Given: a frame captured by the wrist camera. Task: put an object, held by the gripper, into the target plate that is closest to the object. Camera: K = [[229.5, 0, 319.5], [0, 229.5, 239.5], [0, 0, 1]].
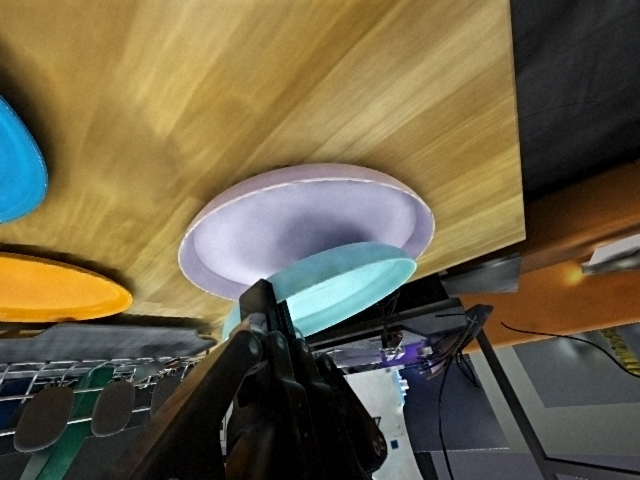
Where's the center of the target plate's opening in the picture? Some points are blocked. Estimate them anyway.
(313, 266)
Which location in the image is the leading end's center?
(317, 290)
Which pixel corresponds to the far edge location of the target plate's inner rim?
(319, 300)
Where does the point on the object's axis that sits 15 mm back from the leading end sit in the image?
(323, 304)
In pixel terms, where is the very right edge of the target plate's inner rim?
(425, 249)
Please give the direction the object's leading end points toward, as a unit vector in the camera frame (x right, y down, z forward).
[-0.38, -0.80, 0.46]
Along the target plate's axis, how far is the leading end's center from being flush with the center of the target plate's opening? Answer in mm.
25.3 mm
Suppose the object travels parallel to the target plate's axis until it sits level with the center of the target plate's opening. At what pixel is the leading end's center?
(314, 266)
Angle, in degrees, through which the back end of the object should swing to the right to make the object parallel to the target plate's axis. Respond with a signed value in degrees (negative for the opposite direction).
-13
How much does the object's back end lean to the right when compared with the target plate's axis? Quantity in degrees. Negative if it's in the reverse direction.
13
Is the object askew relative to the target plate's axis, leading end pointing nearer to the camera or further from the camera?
Nearer
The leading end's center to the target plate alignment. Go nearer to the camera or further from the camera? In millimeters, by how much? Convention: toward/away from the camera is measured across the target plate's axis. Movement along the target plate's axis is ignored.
Hard to tell from this view: probably between 8.0 mm nearer and 3.0 mm further. I'd look again from closer, or from another side.
